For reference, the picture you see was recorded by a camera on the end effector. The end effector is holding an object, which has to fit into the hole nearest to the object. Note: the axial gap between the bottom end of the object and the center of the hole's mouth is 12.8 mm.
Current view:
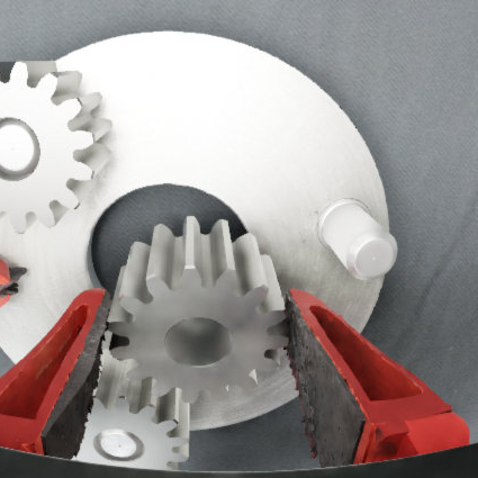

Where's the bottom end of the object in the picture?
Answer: [197, 284]
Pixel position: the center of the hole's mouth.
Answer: [169, 265]
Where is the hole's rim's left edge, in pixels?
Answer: [85, 260]
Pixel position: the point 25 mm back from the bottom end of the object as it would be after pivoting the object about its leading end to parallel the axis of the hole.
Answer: [198, 332]
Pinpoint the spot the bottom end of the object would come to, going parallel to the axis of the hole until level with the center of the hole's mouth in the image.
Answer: [196, 265]
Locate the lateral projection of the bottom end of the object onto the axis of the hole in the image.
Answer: [167, 284]
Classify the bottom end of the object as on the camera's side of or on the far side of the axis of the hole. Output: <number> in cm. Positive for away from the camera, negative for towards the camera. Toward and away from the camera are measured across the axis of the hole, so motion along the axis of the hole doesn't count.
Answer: -0.04
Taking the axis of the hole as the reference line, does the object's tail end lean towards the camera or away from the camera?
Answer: Away
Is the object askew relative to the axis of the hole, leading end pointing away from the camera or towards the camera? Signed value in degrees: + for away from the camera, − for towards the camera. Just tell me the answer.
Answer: -6
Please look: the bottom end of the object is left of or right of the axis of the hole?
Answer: Right
